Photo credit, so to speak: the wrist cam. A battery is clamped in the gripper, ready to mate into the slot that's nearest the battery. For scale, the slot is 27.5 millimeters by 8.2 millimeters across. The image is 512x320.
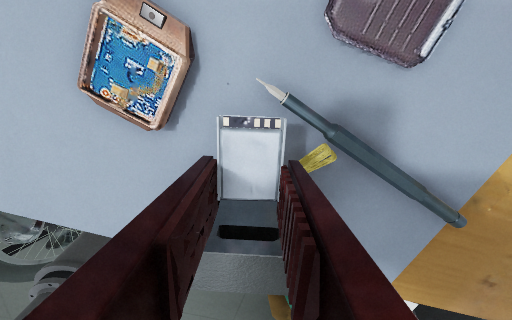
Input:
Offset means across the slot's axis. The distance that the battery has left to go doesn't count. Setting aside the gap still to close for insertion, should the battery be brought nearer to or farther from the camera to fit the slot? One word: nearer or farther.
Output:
farther
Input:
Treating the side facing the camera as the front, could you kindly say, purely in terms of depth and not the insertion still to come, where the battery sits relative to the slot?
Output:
In front of it
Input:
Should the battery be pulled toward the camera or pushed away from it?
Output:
pushed
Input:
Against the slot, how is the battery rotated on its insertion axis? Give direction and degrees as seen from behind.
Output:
Anticlockwise 3°
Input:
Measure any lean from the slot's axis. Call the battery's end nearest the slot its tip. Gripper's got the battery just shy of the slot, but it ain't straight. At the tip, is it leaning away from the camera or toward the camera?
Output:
Toward
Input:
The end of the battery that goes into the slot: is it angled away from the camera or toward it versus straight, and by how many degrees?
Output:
Toward the camera, 9°
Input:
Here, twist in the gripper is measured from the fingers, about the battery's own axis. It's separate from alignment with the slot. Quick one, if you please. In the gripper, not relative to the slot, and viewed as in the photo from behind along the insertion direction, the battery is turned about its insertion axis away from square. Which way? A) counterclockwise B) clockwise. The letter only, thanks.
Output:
A
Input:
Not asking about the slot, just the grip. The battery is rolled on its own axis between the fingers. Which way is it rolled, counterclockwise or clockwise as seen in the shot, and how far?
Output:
Counterclockwise, 2°
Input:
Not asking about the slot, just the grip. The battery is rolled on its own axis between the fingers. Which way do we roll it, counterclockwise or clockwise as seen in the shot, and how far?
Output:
Clockwise, 2°
